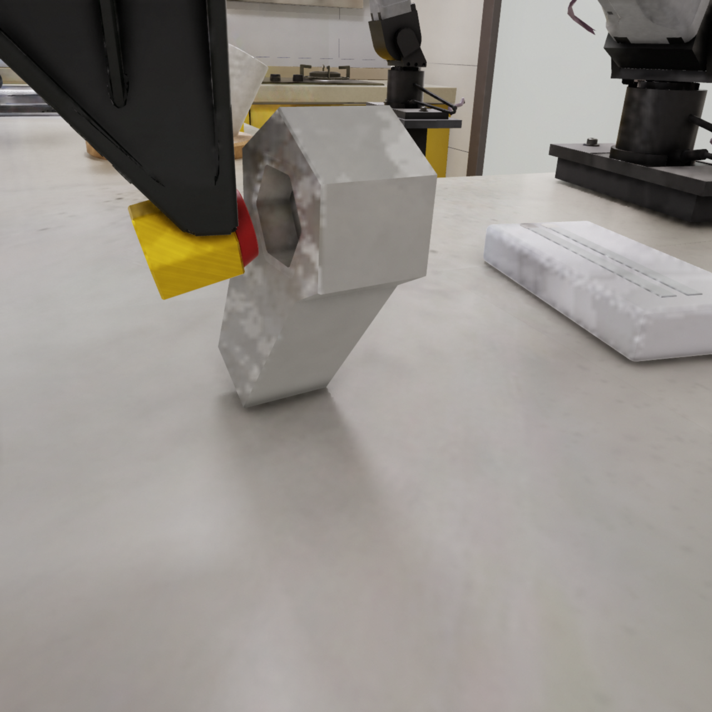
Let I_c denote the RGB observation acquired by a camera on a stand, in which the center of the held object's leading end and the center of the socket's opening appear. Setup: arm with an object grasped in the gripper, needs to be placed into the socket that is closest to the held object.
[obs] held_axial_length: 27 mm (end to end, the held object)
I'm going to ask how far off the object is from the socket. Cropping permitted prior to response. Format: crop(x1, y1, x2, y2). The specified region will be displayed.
crop(100, 40, 370, 310)
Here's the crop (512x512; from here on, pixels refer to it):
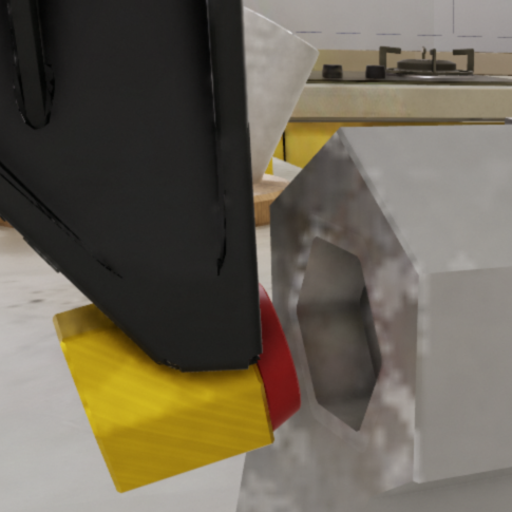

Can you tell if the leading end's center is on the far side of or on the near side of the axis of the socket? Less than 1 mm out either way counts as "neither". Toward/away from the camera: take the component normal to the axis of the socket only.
far side

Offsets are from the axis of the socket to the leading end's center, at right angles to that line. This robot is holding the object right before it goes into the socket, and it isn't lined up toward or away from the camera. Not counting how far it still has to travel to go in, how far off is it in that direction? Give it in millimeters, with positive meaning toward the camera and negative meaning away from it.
-4.4 mm

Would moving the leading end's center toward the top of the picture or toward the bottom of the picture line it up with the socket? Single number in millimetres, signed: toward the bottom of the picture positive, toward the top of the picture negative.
-0.6

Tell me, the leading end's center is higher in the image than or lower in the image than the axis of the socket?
lower

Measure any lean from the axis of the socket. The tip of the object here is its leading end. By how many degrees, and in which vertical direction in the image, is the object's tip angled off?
11° up

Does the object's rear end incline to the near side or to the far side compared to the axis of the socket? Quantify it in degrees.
far side, 14 degrees

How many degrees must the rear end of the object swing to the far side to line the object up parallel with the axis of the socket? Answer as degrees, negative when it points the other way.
-14

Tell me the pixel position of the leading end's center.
x=278, y=345

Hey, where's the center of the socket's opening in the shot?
x=336, y=334

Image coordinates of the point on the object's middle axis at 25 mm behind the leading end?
x=99, y=401

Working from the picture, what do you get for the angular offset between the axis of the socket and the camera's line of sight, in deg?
66 degrees

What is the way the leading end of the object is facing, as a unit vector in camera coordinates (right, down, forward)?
[0.91, -0.34, 0.23]

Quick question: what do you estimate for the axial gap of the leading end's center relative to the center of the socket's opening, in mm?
6.8 mm

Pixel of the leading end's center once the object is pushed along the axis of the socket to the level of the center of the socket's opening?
x=324, y=340
